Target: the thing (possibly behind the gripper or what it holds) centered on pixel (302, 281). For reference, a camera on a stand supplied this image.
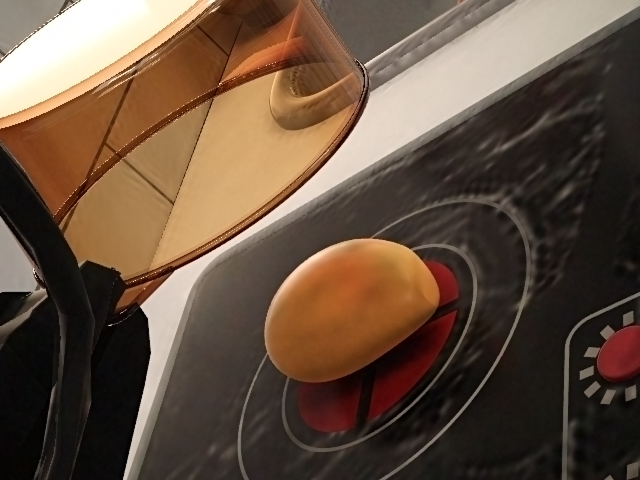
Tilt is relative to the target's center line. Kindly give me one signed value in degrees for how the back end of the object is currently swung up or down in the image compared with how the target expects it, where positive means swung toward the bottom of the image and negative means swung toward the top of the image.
-13°
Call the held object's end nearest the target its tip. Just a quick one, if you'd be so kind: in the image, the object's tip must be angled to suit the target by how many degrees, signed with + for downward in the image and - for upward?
-13°
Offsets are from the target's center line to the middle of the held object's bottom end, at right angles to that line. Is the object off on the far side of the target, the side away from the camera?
No
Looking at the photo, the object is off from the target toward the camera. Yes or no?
Yes
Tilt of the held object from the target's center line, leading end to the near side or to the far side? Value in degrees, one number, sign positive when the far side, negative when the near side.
1
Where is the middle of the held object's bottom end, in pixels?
(200, 170)
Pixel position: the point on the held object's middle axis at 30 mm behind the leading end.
(124, 57)
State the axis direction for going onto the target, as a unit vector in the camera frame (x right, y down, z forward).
[0.66, 0.62, 0.42]
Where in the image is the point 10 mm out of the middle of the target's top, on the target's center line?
(273, 255)
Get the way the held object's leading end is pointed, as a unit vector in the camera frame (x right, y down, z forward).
[0.48, 0.76, 0.43]
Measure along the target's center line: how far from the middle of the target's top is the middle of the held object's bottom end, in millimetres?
37.3 mm
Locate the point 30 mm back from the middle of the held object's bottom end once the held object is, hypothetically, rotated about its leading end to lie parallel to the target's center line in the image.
(99, 78)
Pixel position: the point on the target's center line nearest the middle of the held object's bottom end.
(189, 179)
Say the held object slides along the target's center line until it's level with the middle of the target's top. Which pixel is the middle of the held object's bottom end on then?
(313, 273)
